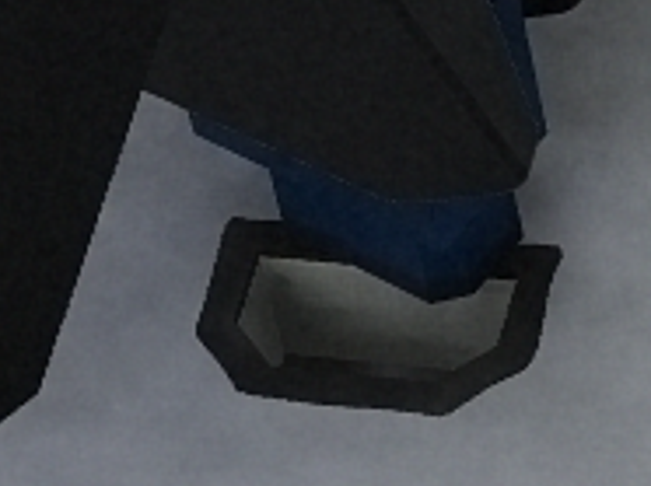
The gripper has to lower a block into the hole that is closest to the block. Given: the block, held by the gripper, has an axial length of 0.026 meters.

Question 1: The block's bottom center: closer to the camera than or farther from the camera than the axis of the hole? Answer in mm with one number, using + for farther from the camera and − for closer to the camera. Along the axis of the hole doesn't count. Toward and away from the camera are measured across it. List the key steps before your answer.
Bottom at (392, 228), hole at (370, 315)
Gap along the axis ≈ 0.8 mm
Pushed straight in, it lands at (394, 235)
Its miss has a component of 72.5 px farther from the camera
Scale that way ≈ 11.23 px/mm
Offset = 72.5 / 11.23 = 6.5 mm
Answer: 6.5
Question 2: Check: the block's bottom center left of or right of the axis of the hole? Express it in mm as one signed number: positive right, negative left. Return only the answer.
2.9
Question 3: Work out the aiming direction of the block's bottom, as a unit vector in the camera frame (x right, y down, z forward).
[0.11, 0.65, 0.75]
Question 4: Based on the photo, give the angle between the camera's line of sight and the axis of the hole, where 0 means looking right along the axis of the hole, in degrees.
40°
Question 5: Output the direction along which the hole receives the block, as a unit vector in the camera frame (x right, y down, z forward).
[0.11, 0.66, 0.75]
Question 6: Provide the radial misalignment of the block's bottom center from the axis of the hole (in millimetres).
7.1 mm
